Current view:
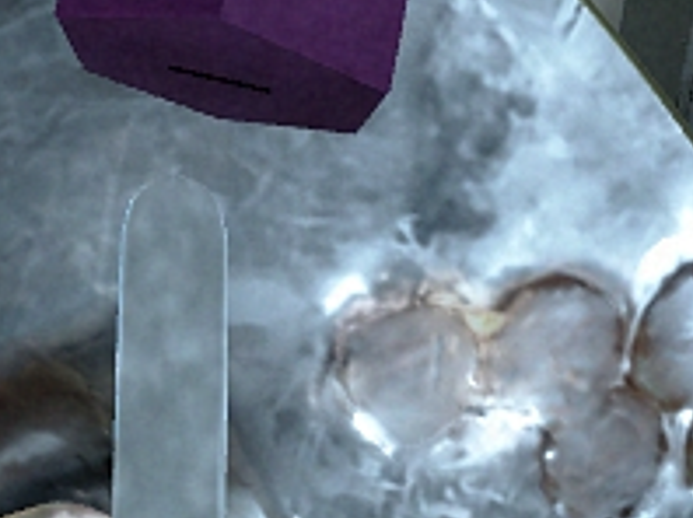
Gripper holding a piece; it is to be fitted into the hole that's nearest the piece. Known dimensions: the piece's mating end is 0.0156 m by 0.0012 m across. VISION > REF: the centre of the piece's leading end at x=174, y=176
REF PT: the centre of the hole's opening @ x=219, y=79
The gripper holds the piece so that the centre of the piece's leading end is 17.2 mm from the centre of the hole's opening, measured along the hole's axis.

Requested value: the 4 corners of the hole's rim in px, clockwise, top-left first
x=165, y=64, x=272, y=89, x=271, y=94, x=166, y=69
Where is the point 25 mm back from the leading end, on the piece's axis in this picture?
x=172, y=337
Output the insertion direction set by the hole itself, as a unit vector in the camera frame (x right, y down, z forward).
[0.25, -0.97, 0.06]
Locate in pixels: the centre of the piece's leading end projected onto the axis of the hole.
x=193, y=183
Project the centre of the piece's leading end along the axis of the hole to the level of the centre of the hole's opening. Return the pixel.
x=201, y=70
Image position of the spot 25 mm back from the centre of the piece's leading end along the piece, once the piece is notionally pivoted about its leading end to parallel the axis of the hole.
x=133, y=336
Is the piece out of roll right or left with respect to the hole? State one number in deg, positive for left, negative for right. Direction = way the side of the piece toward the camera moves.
-1.2
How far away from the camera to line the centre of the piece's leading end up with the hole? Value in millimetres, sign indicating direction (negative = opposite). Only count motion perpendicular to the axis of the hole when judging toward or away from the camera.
2.5
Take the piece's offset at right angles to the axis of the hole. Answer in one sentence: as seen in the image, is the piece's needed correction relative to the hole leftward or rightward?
Its needed correction is rightward.
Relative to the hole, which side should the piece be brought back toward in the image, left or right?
Right
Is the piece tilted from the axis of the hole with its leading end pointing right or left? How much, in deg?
12.6° left
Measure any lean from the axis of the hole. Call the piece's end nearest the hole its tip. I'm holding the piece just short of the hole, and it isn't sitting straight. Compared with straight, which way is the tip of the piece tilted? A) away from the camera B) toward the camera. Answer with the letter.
A
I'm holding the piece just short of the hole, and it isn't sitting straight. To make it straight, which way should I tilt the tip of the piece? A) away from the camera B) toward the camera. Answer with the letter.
B
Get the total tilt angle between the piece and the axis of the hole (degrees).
19.4
